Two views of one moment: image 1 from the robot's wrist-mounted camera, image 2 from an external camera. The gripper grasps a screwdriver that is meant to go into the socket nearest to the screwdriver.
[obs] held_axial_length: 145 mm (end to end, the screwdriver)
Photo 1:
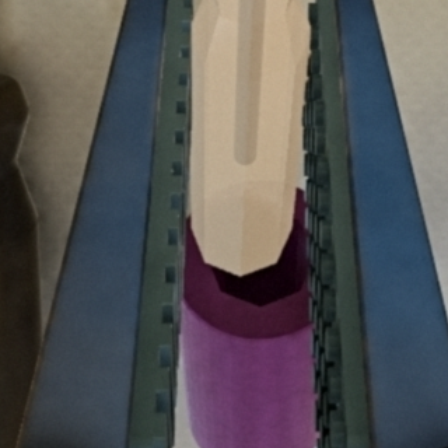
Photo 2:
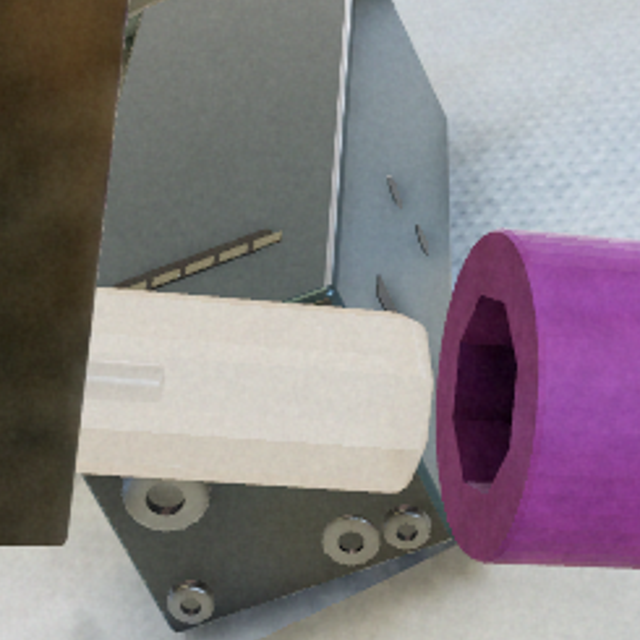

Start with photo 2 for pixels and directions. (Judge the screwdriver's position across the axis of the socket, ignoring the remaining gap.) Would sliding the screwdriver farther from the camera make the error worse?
No

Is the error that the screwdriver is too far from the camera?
No

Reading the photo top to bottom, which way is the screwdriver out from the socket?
Toward the bottom

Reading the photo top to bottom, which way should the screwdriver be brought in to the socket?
Toward the top

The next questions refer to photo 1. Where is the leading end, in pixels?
[241, 234]

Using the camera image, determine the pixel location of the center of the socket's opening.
[261, 255]

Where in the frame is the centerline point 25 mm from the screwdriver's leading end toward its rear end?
[245, 145]

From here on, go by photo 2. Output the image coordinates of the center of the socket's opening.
[483, 393]

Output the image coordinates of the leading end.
[413, 402]

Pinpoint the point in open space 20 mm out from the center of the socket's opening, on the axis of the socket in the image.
[264, 379]

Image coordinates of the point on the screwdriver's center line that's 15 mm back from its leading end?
[243, 389]

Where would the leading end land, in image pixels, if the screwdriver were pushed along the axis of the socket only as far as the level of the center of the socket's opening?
[493, 407]

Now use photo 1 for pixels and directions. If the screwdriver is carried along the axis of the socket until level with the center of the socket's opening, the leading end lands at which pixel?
[241, 257]

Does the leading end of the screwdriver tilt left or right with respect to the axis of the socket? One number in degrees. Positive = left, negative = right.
2

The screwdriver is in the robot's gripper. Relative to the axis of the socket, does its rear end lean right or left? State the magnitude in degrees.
2° right
